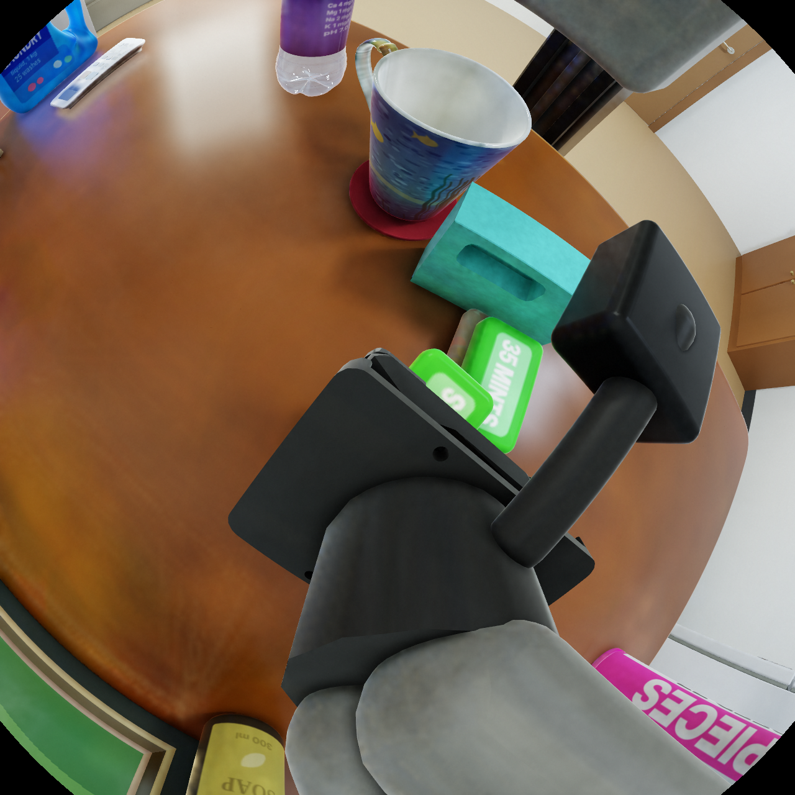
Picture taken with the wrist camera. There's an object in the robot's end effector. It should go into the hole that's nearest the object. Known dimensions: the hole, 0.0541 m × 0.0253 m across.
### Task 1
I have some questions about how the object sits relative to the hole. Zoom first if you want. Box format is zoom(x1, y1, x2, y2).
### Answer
zoom(380, 180, 650, 450)
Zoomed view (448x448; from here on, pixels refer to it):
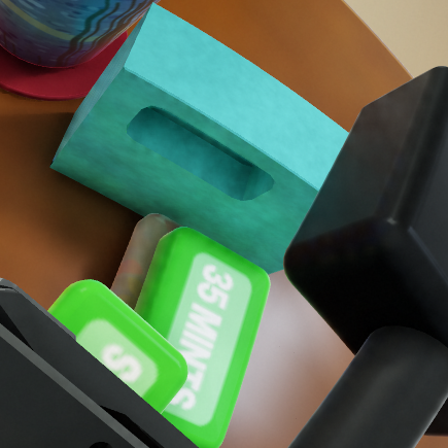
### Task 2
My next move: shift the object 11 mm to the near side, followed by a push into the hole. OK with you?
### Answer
No. Swing the object's tail end 18° right and 7° to the near side, pivoting on its leading end. Twist it 2° clockwise, as seen from its tail end. Then make that move, and guide it straight in.
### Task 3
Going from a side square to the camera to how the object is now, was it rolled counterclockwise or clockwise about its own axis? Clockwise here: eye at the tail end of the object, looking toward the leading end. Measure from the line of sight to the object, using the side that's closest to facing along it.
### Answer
clockwise
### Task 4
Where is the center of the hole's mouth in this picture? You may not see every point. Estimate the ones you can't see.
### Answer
(200,156)
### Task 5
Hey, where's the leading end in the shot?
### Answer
(139,319)
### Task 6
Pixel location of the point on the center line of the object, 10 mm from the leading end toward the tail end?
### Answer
(120,342)
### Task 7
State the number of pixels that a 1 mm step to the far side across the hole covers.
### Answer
1.6
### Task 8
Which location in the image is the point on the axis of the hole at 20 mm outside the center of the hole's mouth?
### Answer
(184,202)
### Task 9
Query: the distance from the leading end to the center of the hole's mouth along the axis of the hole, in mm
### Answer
61
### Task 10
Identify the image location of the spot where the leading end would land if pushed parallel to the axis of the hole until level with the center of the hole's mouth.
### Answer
(193,170)
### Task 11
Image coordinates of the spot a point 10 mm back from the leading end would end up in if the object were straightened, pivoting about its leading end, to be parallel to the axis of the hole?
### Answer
(129,346)
